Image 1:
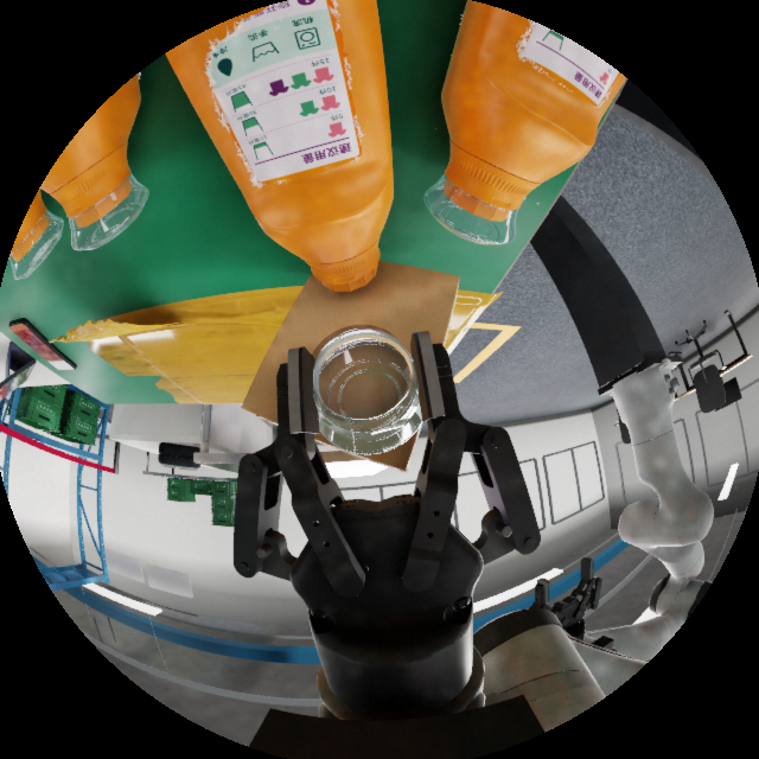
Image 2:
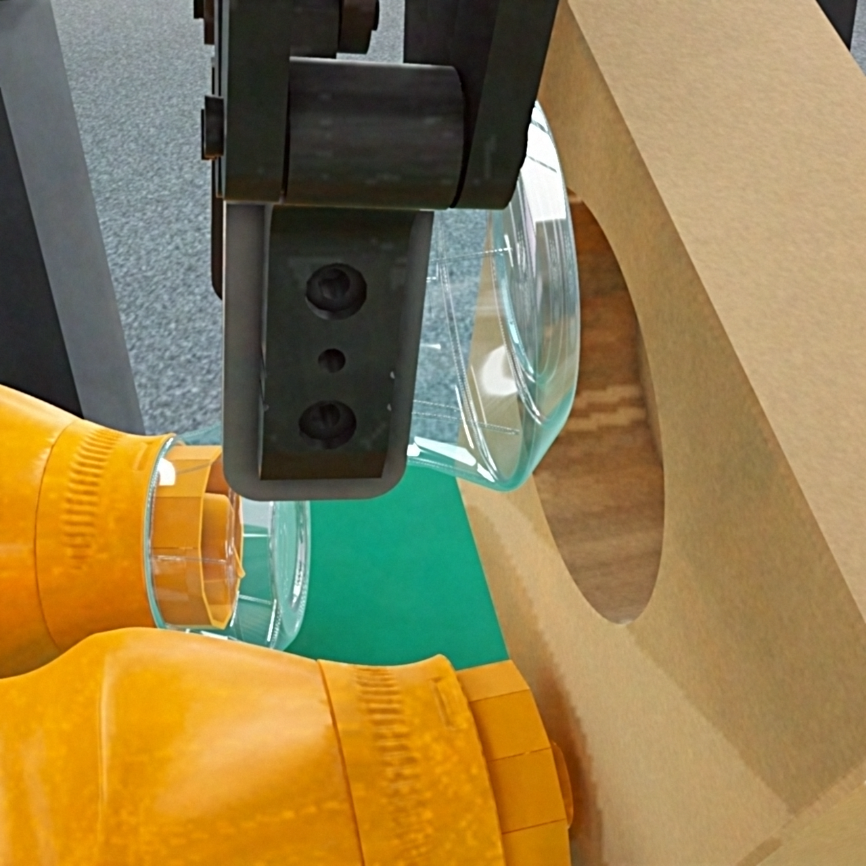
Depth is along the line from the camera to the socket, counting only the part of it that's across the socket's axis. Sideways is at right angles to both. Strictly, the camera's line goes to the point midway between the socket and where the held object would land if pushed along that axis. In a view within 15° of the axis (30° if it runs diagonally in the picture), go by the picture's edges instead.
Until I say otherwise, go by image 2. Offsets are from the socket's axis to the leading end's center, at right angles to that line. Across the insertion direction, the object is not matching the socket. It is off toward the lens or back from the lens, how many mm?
Toward the lens, 4 mm.

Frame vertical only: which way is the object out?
Toward the top

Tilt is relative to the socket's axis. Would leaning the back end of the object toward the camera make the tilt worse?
No

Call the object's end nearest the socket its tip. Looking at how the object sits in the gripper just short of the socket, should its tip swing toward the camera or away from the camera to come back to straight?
Its tip should swing 3° away from the camera.
